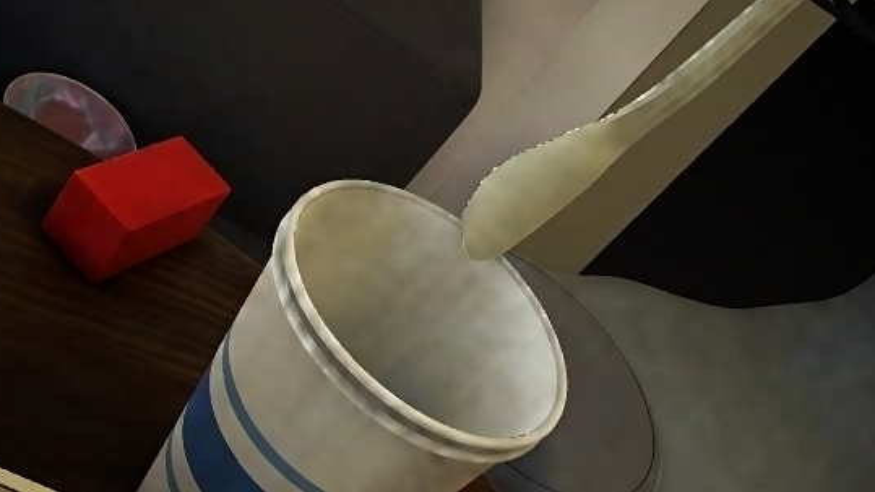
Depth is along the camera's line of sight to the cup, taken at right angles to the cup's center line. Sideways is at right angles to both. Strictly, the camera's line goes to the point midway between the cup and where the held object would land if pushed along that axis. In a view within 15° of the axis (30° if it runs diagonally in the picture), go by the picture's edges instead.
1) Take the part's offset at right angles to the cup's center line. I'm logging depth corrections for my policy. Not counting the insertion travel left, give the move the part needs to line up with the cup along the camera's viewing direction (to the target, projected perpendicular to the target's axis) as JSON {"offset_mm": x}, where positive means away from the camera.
{"offset_mm": 3.7}
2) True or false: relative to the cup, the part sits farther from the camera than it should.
False
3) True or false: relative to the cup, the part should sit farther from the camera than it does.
True
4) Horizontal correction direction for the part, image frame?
right
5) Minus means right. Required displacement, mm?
-1.2 mm
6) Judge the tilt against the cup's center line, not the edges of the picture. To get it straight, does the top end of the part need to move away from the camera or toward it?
Toward
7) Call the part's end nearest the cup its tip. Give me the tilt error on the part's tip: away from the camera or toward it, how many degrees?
Toward the camera, 20°
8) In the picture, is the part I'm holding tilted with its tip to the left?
Yes
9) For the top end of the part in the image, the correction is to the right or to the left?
left
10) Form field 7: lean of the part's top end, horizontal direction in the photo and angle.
Right, 8°
